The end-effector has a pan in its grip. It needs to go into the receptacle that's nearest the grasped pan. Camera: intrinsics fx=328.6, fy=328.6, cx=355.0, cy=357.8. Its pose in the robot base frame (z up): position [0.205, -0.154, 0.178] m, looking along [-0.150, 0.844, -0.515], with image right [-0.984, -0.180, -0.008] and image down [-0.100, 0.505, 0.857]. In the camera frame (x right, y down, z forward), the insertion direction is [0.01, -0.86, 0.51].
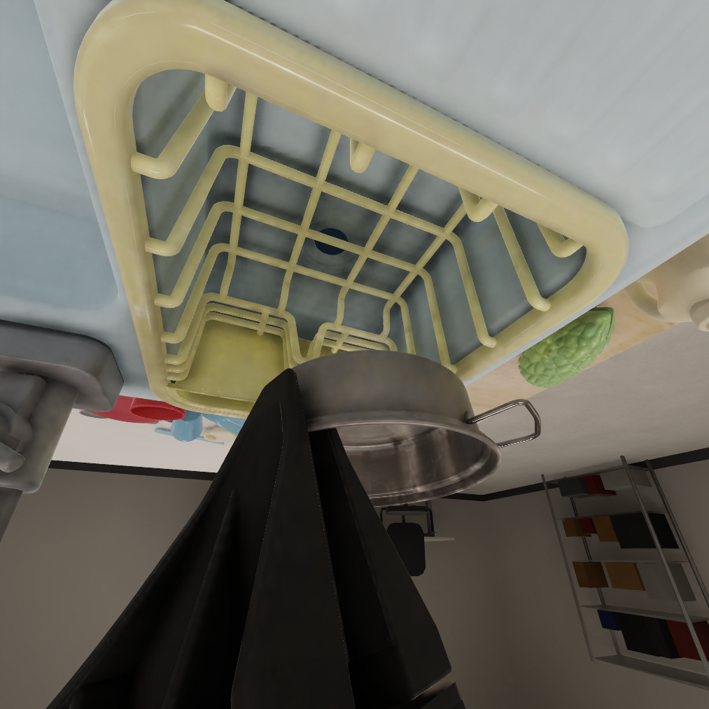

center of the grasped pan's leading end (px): (363, 407)
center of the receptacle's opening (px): (320, 357)
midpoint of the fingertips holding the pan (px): (291, 385)
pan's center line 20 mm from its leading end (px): (366, 451)
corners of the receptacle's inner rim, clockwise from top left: (100, 17), (625, 263), (370, 434), (167, 405)
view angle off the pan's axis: 62°
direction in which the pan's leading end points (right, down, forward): [-0.04, -0.80, 0.60]
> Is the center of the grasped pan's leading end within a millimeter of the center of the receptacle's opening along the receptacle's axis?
no
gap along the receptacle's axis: 0.015 m
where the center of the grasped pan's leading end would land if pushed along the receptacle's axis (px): (363, 377)
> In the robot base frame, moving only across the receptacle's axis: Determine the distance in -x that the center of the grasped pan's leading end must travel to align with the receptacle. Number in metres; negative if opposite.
-0.021
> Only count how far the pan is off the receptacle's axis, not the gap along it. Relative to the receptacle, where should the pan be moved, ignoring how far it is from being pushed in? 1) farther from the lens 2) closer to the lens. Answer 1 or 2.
2
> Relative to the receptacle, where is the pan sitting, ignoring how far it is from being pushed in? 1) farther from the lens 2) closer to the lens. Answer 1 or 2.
1
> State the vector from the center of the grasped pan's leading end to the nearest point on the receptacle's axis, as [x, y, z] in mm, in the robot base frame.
[21.4, -14.1, 0.0]
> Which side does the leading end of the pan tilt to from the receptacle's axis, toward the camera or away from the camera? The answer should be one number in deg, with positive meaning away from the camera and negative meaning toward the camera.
6
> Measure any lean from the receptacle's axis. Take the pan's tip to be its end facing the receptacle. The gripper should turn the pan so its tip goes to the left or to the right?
So the tip goes to the right.
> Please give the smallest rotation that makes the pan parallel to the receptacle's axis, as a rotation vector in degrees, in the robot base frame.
[-6, 2, 0]
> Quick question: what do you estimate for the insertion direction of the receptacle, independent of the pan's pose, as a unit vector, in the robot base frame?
[0.00, 0.00, -1.00]
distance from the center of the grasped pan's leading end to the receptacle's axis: 0.026 m
